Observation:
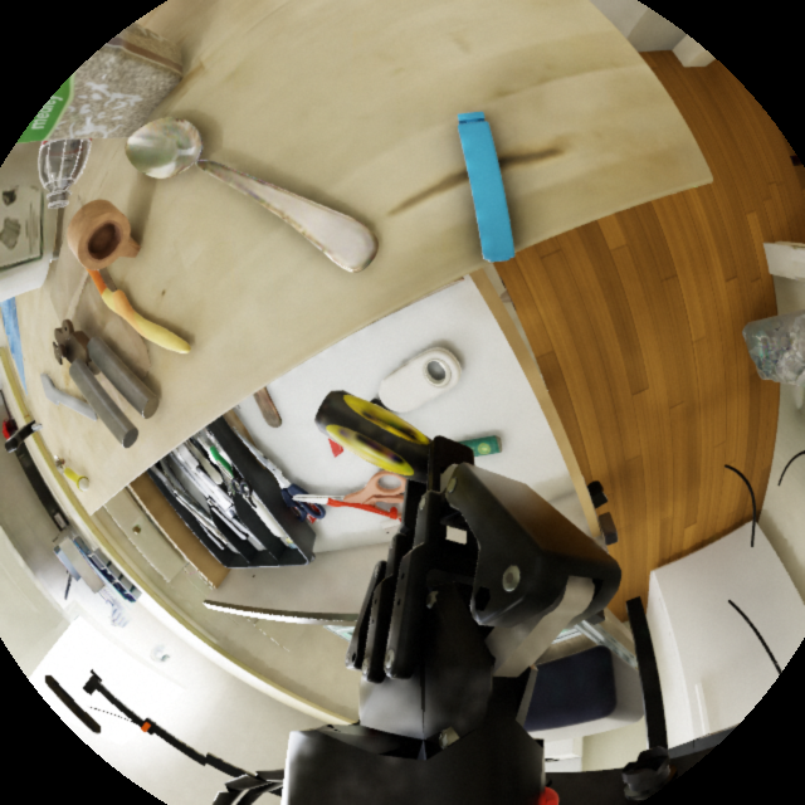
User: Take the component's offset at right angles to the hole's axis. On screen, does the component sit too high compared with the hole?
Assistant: Yes
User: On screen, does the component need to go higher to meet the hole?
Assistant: No
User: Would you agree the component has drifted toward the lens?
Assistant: No
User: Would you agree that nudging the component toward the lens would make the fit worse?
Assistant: No
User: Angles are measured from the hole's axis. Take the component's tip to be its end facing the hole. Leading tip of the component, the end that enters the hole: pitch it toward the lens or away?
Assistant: Toward the lens
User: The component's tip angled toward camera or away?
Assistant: away
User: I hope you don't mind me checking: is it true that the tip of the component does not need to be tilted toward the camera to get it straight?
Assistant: No
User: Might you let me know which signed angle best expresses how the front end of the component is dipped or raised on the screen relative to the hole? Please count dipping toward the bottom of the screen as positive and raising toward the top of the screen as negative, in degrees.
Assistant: +8.8°
